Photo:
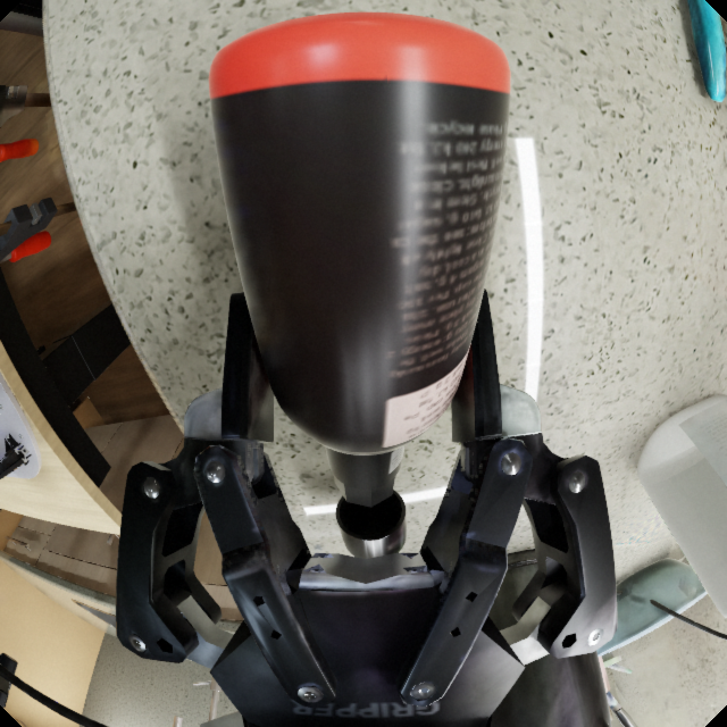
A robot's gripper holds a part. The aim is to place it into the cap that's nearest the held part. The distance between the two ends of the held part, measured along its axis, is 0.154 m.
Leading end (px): (366, 478)
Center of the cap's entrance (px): (370, 510)
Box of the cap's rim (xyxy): [339, 486, 402, 536]
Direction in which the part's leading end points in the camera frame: [0.02, 0.69, 0.73]
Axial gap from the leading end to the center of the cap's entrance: 16.0 mm
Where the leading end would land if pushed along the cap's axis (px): (369, 499)
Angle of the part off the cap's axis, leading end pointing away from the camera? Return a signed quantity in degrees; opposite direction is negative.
16.6
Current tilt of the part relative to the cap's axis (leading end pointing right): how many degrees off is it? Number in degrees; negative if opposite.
-2.7
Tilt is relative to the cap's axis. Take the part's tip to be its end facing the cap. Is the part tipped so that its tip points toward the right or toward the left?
Its tip points toward the left.
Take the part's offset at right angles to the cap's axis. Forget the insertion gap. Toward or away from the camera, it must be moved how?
Toward the camera
